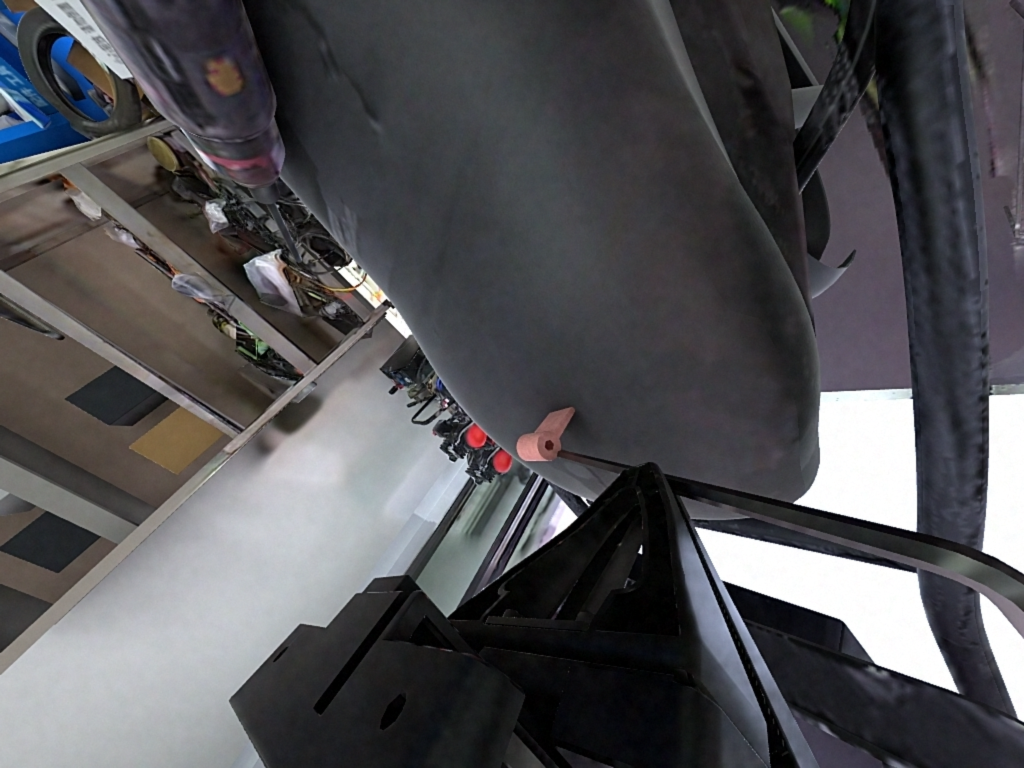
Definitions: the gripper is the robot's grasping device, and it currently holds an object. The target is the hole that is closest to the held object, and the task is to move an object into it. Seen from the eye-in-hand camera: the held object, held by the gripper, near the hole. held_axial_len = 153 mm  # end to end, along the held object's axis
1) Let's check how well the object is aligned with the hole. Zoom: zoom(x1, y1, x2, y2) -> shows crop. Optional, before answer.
zoom(510, 410, 610, 510)
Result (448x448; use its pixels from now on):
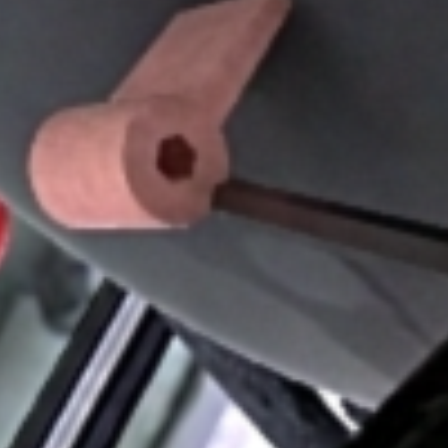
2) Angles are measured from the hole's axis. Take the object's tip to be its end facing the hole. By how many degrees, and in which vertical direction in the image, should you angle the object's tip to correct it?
7° down
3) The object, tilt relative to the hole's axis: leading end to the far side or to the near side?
far side
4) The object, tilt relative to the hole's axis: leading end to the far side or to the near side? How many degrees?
14 deg to the far side
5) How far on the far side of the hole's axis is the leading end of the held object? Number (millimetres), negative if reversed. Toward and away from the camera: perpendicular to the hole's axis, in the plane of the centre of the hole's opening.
+6.4
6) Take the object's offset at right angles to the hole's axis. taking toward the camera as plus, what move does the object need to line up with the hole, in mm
+6.4 mm
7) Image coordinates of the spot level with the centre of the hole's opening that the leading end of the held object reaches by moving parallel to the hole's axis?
(220, 200)
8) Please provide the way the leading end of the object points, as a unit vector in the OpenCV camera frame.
[-0.27, 0.09, 0.96]
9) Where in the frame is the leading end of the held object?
(228, 199)
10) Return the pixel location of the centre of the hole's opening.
(176, 159)
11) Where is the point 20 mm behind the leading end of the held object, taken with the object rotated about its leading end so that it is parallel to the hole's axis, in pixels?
(333, 195)
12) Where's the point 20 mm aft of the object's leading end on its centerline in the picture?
(300, 219)
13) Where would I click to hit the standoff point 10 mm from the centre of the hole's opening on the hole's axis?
(223, 155)
